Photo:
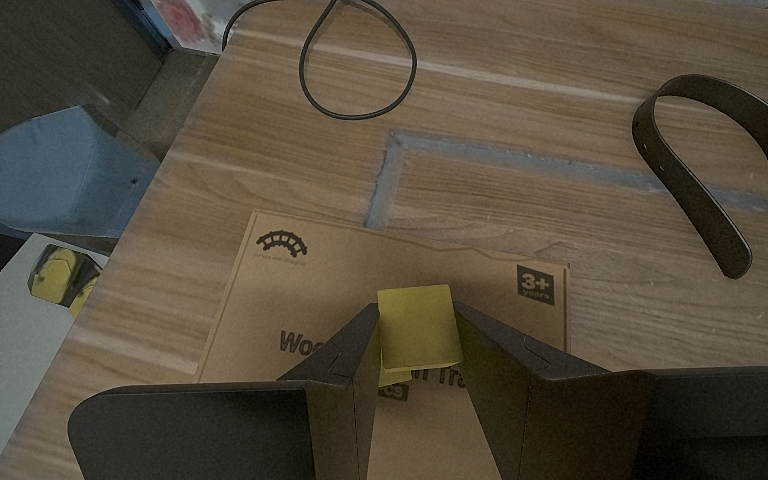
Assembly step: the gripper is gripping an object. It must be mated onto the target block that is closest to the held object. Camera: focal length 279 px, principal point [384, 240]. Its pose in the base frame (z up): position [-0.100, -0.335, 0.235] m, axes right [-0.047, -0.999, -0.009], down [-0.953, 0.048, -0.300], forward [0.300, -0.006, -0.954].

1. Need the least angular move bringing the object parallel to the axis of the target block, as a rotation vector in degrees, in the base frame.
[0, -10, 0]
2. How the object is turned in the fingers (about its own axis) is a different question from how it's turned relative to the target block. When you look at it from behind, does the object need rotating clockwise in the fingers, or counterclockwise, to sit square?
clockwise
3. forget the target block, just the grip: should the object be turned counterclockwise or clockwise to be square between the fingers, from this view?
clockwise
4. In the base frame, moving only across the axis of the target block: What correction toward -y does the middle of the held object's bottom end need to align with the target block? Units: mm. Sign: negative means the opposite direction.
-14.2
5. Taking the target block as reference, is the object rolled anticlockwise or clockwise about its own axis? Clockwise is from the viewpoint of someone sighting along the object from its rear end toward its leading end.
Clockwise
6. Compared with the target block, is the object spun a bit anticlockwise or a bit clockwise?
clockwise
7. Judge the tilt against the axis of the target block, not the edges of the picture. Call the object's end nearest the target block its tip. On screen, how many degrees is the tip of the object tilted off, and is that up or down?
10.4°, down
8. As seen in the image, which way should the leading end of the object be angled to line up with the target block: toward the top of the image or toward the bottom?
top
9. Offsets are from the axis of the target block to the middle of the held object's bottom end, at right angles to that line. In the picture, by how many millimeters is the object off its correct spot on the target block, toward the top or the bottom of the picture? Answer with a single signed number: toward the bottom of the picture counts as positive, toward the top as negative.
-10.0 mm
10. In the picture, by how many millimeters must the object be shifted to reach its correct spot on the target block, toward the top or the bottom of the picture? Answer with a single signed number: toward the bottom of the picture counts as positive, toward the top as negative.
+10.0 mm
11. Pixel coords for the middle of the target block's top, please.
[380, 356]
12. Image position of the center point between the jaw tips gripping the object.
[408, 315]
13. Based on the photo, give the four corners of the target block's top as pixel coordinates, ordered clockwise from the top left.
[348, 334], [400, 323], [412, 380], [358, 392]
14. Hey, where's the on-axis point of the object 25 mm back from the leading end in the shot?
[418, 323]
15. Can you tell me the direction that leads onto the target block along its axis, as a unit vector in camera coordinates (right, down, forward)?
[0.01, 0.30, 0.95]
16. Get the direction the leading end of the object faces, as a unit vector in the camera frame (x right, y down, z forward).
[0.02, 0.47, 0.88]
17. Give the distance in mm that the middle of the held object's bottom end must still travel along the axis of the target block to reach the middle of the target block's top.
Can't tell exactly from nearly end-on: probably 9 to 24 mm. A look from the side would help.
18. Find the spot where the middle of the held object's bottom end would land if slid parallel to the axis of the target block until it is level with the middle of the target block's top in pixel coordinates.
[408, 334]
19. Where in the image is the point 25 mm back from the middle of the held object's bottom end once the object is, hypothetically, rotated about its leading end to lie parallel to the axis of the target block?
[419, 338]
